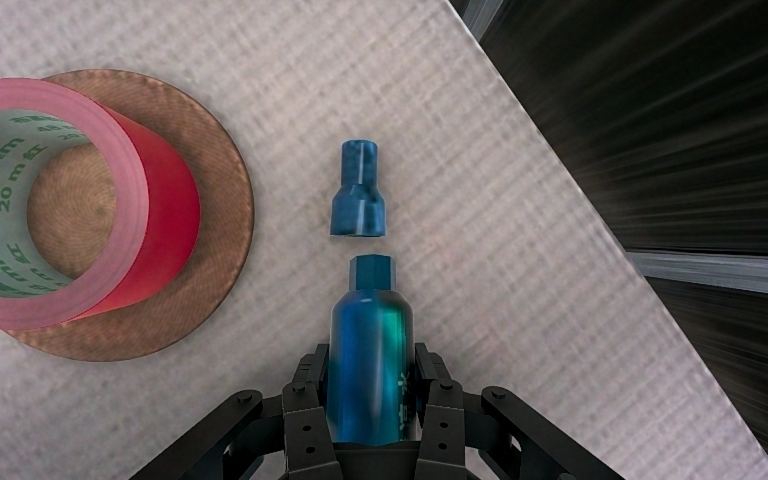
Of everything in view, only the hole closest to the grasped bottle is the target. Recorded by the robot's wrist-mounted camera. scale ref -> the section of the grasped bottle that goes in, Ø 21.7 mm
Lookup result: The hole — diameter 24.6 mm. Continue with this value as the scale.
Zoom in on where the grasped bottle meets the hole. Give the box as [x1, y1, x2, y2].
[270, 180, 510, 420]
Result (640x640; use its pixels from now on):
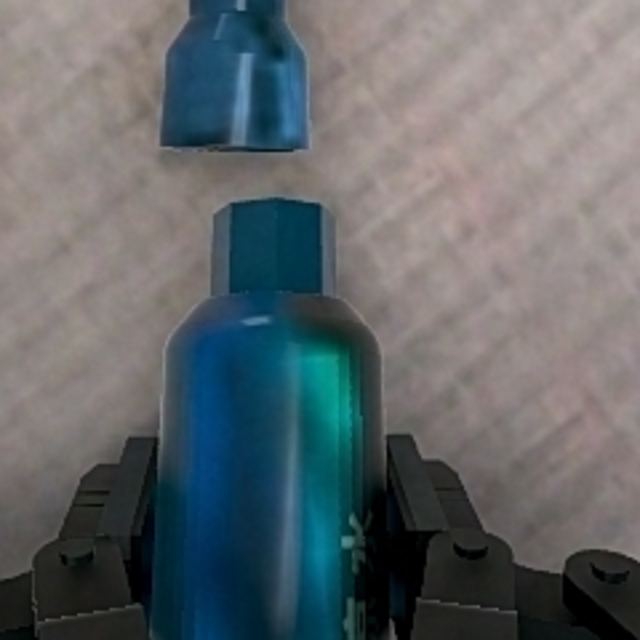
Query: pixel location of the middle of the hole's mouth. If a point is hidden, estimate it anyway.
(235, 149)
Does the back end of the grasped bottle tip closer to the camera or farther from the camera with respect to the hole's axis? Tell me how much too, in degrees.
closer, 19.7 deg
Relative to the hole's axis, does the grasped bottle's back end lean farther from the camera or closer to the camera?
closer
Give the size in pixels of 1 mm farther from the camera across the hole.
0.1
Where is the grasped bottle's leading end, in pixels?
(274, 215)
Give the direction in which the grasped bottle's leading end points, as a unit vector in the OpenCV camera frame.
[0.00, -0.94, 0.34]
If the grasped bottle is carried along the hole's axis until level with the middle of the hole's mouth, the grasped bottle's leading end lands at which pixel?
(275, 150)
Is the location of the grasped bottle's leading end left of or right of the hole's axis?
right
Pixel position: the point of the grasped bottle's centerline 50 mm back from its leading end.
(272, 491)
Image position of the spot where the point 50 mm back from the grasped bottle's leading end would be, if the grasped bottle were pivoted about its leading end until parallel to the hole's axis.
(269, 477)
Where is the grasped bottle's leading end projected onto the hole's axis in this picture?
(234, 215)
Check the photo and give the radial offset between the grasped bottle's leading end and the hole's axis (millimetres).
8 mm
